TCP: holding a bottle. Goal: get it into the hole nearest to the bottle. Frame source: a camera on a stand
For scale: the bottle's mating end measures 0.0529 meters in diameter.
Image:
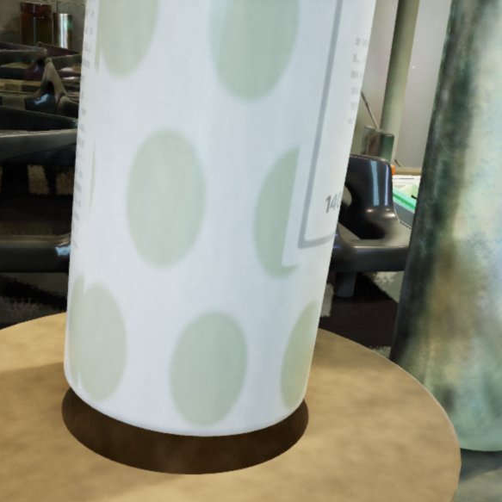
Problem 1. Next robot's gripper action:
Tilt the bottle's top 3.3 degrees to the left, pivoting on its bottom. Move the bottle 0.6 mm to the right and 3.1 mm toward the viewer. Then guide it straight in.

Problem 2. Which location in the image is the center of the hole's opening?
[188, 404]

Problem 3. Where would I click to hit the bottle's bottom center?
[187, 380]

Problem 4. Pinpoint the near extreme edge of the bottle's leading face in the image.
[183, 440]

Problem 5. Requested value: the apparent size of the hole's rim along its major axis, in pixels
247 px

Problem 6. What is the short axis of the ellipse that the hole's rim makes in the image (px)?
122 px

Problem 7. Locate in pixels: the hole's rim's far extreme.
[191, 351]

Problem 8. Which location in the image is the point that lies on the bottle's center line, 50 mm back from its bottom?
[214, 154]

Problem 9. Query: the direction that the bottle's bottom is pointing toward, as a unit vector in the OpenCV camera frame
[-0.16, 0.92, 0.36]

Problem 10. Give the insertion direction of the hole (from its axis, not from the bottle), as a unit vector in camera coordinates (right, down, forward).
[-0.10, 0.91, 0.40]

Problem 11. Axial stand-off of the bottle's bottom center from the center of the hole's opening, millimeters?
4.1 mm

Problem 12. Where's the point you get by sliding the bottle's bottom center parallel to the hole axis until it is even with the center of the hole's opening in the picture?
[186, 397]

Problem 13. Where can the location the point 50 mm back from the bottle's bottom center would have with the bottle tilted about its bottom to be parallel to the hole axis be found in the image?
[199, 154]
